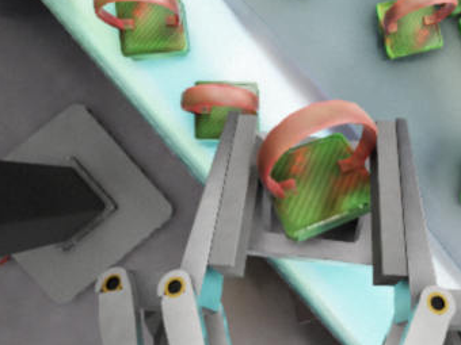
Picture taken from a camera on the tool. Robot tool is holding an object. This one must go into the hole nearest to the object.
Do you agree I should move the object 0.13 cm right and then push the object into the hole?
Not yet. That move goes the wrong way. Swing the object's rear end 16 degrees to the near side, pivoting on its leading end. Twist it 31 degrees clockwise, as seen from its rear end. Shift the object 0.13 cm left. Then slide it straight in.
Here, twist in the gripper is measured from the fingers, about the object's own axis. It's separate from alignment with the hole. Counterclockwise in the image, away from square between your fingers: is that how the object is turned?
Yes
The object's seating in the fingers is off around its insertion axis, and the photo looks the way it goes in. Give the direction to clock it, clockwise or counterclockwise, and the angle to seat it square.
clockwise, 28°
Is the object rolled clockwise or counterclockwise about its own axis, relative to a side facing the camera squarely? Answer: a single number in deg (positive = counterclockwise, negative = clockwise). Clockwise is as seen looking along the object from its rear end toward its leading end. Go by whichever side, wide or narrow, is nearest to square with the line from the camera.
26
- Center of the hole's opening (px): x=315, y=193
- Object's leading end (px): x=317, y=189
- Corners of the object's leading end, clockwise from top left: x=257, y=173, x=340, y=143, x=382, y=207, x=289, y=246
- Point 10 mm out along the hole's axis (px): x=314, y=187
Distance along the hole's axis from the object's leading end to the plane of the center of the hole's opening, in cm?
Unclear at this size: probably 0.00 to 1.40 cm. A closer look would settle it.
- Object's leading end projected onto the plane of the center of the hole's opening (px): x=317, y=193
